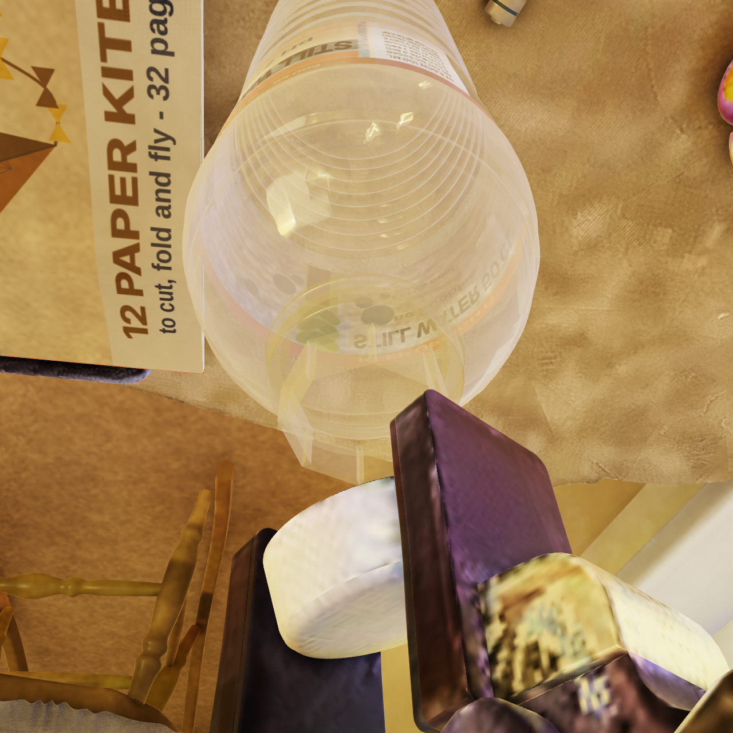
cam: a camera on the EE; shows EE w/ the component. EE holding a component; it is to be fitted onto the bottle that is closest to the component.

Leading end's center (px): [374, 533]
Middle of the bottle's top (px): [366, 425]
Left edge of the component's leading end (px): [263, 564]
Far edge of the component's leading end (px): [368, 578]
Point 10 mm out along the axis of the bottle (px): [367, 479]
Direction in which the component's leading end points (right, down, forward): [-0.28, -0.76, 0.59]
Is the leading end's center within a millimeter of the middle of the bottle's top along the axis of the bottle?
No
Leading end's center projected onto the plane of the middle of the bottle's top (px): [372, 466]
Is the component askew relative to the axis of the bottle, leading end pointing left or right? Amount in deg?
15 deg left
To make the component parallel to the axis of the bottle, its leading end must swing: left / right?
Right
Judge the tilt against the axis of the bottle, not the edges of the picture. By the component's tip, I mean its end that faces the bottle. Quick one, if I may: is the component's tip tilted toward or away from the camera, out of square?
Toward
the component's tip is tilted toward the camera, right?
yes
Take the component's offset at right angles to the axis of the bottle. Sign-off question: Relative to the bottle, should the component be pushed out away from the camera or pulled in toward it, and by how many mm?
In toward the camera, 7.9 mm
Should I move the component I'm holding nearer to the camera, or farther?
I should move it nearer.
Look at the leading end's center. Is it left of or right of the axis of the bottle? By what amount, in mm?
0.6 mm right
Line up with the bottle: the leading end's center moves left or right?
Left
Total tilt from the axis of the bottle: 21 deg
